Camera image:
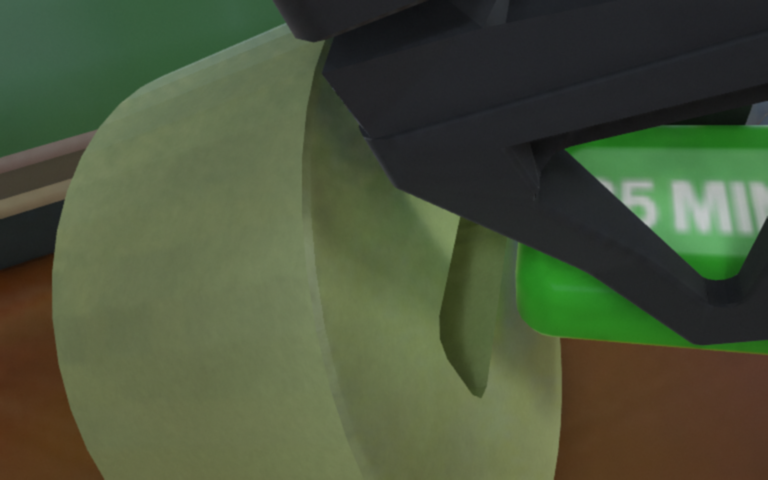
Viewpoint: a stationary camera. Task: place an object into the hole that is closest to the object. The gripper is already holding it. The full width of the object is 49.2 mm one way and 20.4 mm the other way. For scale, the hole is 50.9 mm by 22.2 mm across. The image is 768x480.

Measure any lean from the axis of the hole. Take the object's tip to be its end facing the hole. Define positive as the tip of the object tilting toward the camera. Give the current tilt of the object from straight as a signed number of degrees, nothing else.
14

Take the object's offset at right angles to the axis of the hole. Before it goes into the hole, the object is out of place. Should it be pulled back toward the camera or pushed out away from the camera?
Pulled back

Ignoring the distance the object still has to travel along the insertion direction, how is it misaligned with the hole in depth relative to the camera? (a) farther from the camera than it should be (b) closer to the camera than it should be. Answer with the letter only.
a

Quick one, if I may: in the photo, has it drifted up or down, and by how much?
Up, 7.8 mm

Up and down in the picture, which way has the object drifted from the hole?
Up

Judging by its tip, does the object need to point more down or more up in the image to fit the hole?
down

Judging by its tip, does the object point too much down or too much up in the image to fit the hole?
up

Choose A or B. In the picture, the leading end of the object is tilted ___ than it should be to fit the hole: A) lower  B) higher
B
